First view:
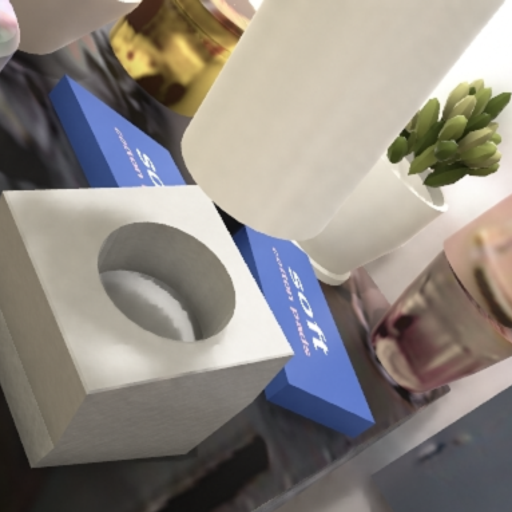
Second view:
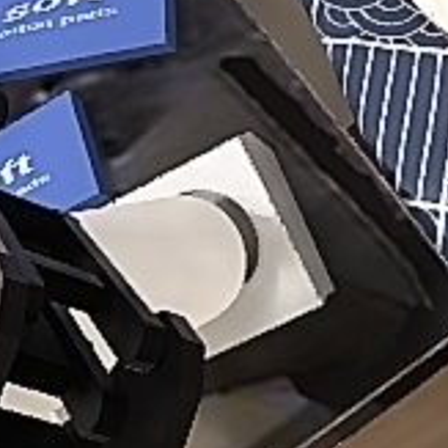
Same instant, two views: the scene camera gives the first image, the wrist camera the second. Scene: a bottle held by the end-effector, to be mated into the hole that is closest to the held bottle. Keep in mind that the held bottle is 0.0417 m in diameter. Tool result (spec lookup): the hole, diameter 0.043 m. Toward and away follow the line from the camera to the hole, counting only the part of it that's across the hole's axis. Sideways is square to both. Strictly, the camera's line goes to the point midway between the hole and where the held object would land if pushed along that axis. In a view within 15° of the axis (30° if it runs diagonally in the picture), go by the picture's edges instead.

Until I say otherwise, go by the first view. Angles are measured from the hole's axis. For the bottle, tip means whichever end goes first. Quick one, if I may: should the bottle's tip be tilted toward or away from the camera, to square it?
Away
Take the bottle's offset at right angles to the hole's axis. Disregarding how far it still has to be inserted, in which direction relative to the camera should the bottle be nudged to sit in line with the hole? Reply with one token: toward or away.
away
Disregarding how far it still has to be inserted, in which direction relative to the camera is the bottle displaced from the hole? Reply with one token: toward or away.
toward
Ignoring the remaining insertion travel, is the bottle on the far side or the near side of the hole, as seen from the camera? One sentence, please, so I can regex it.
It is on the near side.
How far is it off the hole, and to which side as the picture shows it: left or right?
5 mm to the right
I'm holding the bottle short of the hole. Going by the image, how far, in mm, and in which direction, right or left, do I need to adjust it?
5 mm, left
